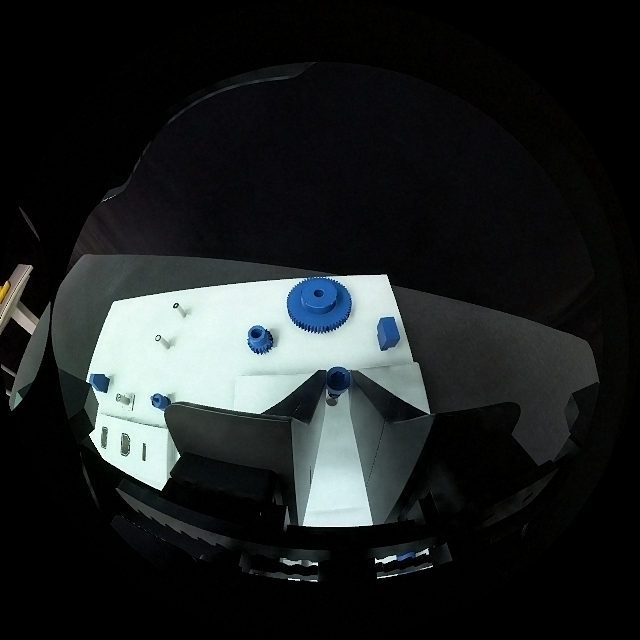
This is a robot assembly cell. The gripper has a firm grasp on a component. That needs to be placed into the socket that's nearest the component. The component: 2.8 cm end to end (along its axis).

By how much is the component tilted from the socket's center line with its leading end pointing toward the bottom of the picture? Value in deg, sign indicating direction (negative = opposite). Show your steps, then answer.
Leading end at [334, 392]
20 mm back along its center line: [337, 383]
If it were straight, that would be at [336, 382]
The difference has a component of 0.2 px toward the bottom of the picture
At about 1.84 px/mm, that's 0.2 / 1.84 = 0.1 mm
Its back end leans asin(0.1 / 20) = 0° that way
Final answer: 0

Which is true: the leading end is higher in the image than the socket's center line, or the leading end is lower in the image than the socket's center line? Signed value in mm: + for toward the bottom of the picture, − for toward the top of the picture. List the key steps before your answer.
Leading end at [334, 392], socket at [332, 400]
Gap along the axis ≈ 31.8 mm
Pushed straight in, it lands at [331, 402]
Its miss has a component of 2.3 px toward the bottom of the picture
Scale that way ≈ 1.31 px/mm
Offset = 2.3 / 1.31 = 1.8 mm
Final answer: 1.8
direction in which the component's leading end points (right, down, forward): [-0.01, 0.54, 0.84]
